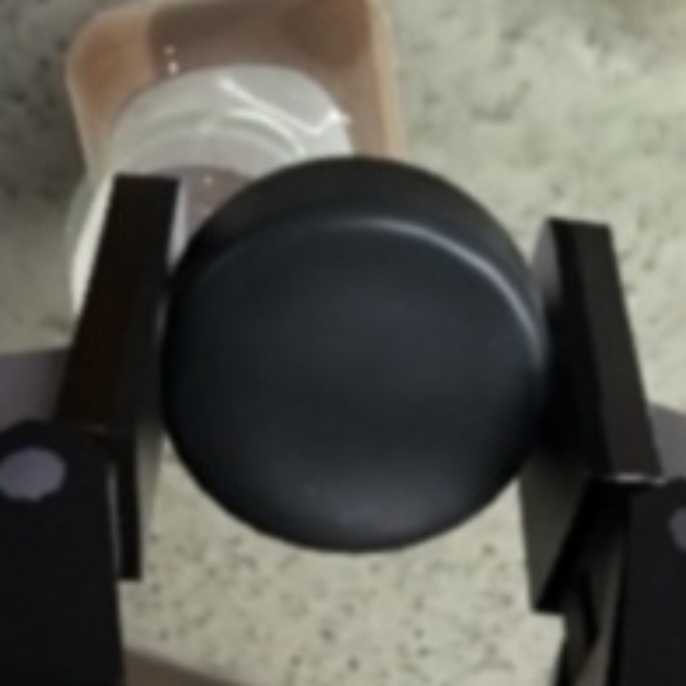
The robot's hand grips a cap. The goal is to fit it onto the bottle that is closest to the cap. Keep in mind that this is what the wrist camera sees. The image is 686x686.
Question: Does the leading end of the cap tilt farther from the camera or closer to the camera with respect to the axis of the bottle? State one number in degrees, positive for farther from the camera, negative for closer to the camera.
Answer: -6
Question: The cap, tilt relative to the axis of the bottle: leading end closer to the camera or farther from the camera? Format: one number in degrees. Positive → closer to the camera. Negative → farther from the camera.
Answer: 6
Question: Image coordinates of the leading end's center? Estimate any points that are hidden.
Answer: x=350, y=331
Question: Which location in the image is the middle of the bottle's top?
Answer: x=200, y=293
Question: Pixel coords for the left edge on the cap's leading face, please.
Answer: x=166, y=308
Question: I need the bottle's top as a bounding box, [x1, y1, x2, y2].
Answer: [71, 167, 329, 410]
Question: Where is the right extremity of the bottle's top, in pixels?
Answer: x=328, y=309
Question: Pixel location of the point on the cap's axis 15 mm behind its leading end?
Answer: x=354, y=393
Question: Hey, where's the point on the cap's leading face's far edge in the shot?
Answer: x=326, y=487
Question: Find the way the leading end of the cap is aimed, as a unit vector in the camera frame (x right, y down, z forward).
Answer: [-0.03, -0.43, 0.90]
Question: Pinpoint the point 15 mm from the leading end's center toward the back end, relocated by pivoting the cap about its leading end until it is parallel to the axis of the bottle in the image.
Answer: x=355, y=379
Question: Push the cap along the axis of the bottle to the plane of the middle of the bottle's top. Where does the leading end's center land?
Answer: x=347, y=293
